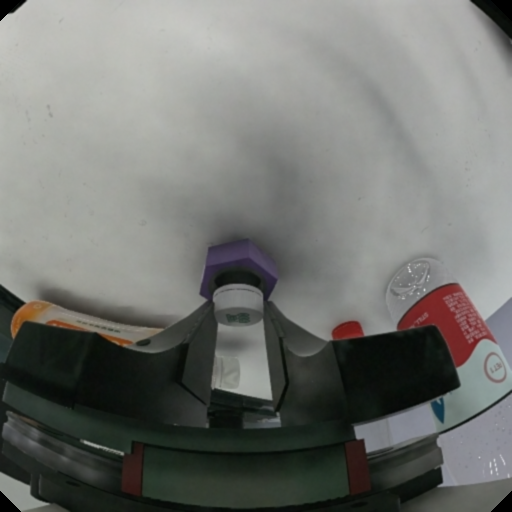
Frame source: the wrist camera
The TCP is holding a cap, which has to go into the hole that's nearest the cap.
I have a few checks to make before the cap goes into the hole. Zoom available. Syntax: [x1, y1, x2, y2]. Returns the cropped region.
[180, 230, 280, 330]
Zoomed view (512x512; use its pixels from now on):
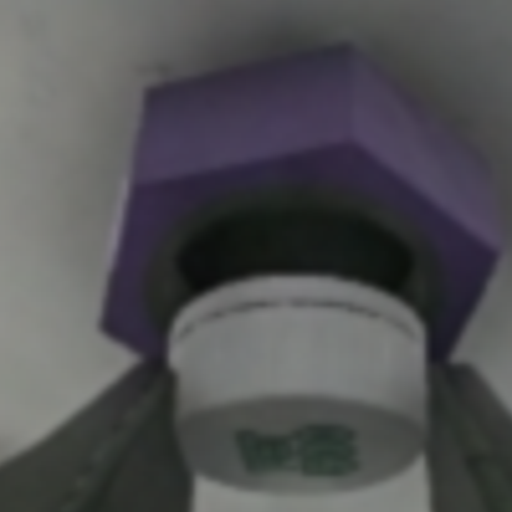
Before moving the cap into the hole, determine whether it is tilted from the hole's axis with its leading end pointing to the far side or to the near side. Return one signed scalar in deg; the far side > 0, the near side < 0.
-13
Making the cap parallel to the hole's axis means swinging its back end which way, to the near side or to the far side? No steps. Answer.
near side
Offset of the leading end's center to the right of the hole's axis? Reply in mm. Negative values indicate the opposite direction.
0
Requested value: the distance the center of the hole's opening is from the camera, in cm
14.8 cm
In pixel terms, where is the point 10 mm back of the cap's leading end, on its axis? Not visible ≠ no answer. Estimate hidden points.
[297, 416]
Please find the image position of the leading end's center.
[297, 341]
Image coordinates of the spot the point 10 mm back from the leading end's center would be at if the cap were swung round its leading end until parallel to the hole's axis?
[298, 406]
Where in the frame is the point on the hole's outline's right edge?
[424, 297]
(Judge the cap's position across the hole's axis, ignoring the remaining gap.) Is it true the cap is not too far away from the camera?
No
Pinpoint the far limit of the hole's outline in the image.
[295, 380]
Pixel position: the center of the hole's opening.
[295, 297]
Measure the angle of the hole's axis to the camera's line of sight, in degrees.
46 degrees
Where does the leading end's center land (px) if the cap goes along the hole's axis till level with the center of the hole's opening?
[297, 315]
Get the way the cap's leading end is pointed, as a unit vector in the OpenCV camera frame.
[-0.03, -0.79, 0.62]
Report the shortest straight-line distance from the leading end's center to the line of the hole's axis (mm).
3 mm
